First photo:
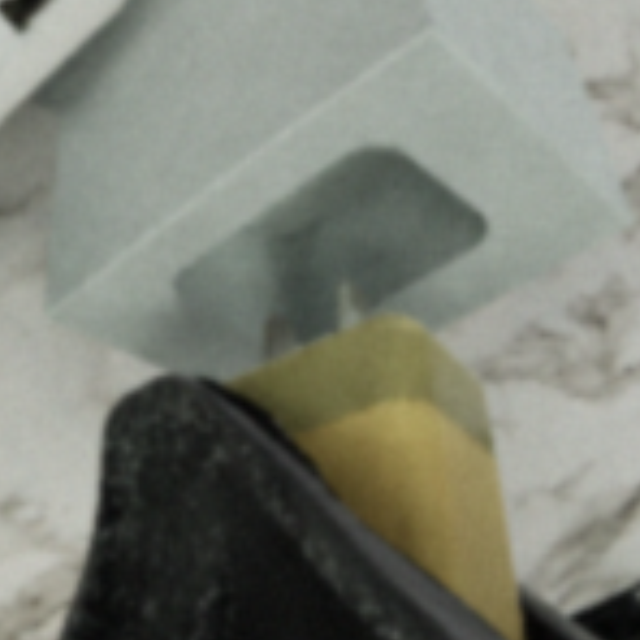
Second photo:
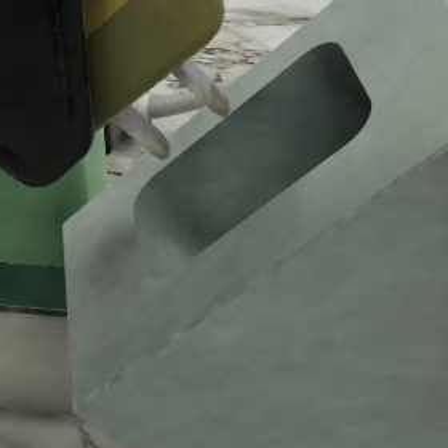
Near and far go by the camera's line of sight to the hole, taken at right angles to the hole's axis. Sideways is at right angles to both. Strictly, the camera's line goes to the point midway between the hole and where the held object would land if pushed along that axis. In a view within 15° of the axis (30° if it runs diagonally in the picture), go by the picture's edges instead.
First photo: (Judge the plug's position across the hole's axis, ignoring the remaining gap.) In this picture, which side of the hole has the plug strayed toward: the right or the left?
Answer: It has strayed toward the left.
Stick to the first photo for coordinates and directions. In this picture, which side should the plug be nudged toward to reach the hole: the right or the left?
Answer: It should be nudged toward the right.
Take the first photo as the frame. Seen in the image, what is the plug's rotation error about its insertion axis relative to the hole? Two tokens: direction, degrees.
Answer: clockwise 8
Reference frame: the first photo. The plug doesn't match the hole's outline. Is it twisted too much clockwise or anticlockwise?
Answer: clockwise
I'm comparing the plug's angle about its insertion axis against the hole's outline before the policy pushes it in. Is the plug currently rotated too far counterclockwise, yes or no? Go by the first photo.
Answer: No.
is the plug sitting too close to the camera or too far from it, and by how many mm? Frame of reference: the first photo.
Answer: too close to the camera, 1 mm
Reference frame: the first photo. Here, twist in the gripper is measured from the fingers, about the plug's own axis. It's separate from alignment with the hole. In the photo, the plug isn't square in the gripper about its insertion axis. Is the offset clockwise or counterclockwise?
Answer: Clockwise
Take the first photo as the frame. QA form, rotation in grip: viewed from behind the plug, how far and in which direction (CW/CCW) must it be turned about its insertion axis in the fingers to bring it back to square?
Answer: 8° CCW
